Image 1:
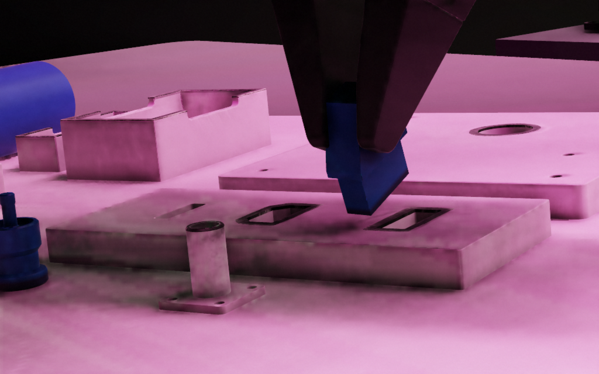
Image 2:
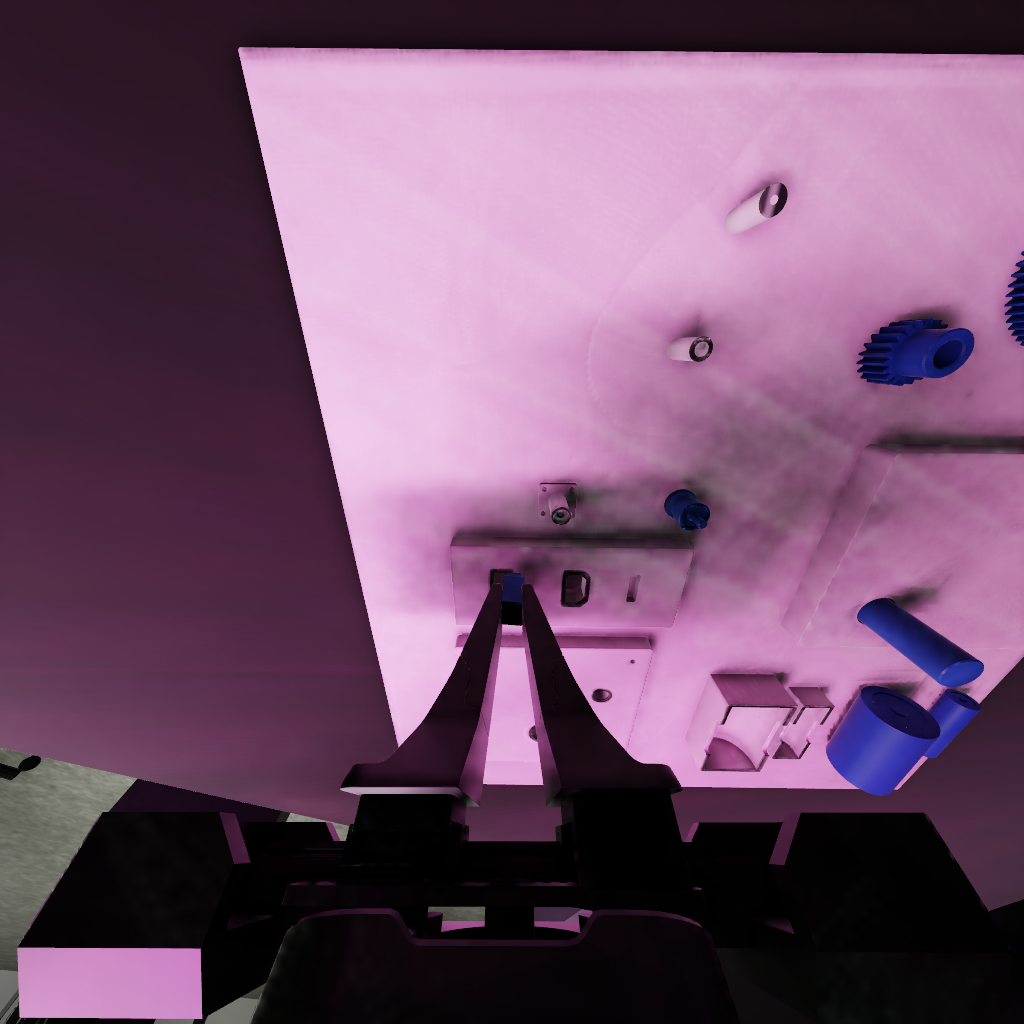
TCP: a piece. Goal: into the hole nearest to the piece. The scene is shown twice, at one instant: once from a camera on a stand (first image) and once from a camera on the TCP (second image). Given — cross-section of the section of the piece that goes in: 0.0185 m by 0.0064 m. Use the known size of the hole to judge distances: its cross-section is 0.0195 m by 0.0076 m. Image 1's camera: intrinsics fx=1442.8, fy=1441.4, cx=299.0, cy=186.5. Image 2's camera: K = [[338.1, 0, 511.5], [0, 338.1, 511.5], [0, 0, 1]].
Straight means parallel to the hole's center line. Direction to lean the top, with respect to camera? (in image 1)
Away from the camera.
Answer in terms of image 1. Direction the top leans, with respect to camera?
Toward the camera.
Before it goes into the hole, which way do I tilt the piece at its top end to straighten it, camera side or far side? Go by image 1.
Far side
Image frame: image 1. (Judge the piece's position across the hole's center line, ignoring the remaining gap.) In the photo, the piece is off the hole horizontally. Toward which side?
The left side
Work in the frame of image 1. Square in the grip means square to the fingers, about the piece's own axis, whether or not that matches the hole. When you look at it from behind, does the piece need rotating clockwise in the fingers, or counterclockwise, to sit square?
counterclockwise
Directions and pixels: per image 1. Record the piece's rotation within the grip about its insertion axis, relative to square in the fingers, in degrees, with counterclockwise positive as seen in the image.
-5°
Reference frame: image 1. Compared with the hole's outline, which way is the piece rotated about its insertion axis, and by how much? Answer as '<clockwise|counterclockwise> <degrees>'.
clockwise 4
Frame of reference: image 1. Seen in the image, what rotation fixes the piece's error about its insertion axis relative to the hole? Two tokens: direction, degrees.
anticlockwise 4
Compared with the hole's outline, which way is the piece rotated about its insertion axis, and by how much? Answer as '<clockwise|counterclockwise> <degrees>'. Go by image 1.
clockwise 4
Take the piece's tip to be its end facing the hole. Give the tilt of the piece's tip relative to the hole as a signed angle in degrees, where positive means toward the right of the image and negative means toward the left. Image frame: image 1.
+9°
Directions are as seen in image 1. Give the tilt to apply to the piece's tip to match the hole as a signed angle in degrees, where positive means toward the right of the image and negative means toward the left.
-9°
